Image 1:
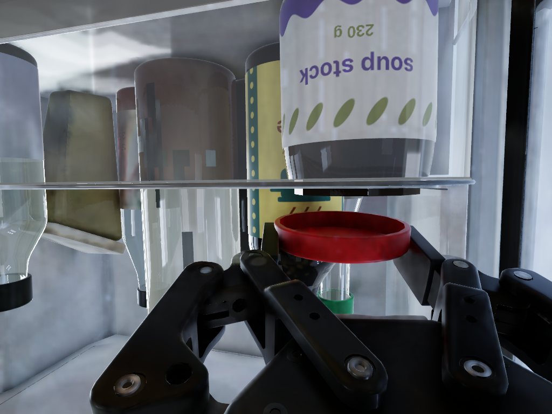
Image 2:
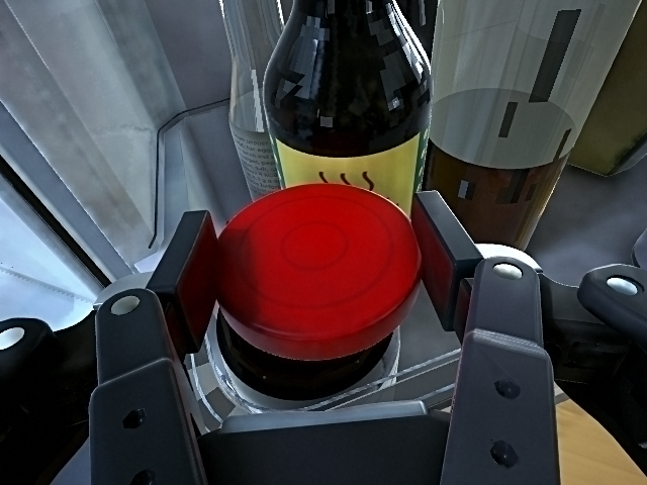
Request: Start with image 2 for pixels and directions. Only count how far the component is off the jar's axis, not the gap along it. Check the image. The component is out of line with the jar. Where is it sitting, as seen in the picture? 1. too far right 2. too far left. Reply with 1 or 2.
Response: 1
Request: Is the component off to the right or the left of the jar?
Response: It's off to the right.
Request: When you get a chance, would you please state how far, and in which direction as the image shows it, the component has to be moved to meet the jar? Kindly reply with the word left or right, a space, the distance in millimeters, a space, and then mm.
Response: left 6.8 mm
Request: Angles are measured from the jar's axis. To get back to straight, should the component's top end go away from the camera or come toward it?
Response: Toward
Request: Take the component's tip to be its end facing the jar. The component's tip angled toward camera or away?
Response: toward
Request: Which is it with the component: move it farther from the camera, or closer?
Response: Move it closer to the camera, 1.0 mm.
